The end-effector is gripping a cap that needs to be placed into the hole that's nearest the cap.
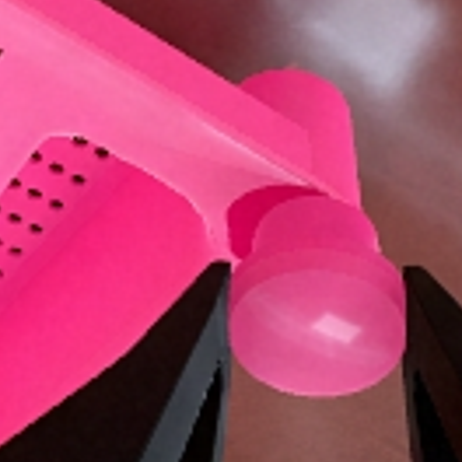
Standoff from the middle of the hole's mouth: 2.9 mm
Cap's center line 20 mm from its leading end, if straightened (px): [319, 347]
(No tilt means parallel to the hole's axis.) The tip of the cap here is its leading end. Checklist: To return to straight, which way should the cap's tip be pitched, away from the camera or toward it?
The tip should be pitched 7° toward the camera.
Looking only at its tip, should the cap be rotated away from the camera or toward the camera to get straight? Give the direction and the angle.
Toward the camera, 7°
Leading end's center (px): [315, 245]
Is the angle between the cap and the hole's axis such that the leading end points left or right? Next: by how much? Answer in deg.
Right, 1°
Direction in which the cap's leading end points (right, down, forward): [0.07, -0.44, 0.89]
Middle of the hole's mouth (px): [286, 231]
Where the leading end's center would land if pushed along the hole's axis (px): [314, 232]
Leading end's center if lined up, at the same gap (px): [286, 244]
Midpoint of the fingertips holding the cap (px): [316, 294]
